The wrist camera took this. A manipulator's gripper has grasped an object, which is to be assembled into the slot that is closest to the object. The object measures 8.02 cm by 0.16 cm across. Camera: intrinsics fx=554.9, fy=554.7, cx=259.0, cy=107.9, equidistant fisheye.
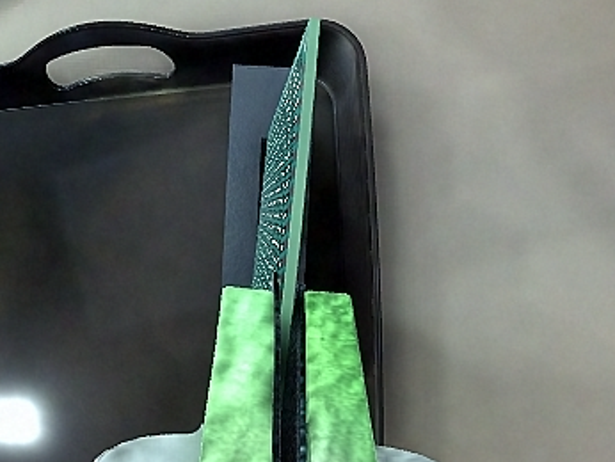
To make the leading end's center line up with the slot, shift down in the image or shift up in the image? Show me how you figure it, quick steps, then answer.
Leading end at (258, 246), slot at (262, 253)
Gap along the axis ≈ 1.3 mm
Pushed straight in, it lands at (258, 246)
Its miss has a component of 7.3 px up in the image
Scale that way ≈ 2.8 px/mm
Offset = 7.3 / 2.8 = 2.6 mm
=> Down

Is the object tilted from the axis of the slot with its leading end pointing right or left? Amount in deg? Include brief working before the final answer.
Leading end at (258, 246)
50 mm back along its center line: (265, 258)
If it were straight, that would be at (267, 255)
The difference has a component of 2.9 px left
At about 3.83 px/mm, that's 2.9 / 3.83 = 0.8 mm
Its tail end leans asin(0.8 / 50) = 1° that way, so its leading end points right
=> 1° right

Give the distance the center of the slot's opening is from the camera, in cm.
19.8 cm

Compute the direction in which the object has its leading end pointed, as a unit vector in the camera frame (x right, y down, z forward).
[-0.04, 0.19, 0.98]
